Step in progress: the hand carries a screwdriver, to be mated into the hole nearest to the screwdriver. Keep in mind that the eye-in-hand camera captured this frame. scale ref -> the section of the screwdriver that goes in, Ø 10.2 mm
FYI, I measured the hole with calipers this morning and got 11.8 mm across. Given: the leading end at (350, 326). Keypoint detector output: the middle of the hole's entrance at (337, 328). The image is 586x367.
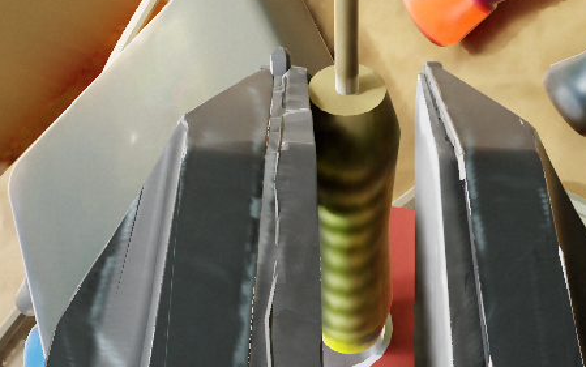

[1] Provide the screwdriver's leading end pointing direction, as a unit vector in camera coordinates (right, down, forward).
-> [-0.03, 0.76, 0.65]

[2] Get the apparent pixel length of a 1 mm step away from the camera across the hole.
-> 6.6

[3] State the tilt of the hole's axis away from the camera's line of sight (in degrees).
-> 36

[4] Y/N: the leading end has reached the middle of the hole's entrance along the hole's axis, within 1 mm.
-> Yes

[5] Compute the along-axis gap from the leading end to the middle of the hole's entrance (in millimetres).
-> 0.5

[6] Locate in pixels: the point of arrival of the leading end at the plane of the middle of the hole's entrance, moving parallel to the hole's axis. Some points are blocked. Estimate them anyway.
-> (351, 328)

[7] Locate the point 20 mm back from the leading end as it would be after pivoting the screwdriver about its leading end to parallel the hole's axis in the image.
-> (343, 221)

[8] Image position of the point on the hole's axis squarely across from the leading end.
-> (337, 326)

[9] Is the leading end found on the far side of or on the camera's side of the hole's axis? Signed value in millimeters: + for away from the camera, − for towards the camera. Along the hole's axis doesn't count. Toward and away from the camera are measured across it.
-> -0.2

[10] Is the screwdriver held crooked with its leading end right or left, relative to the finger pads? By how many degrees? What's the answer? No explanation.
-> 5° right
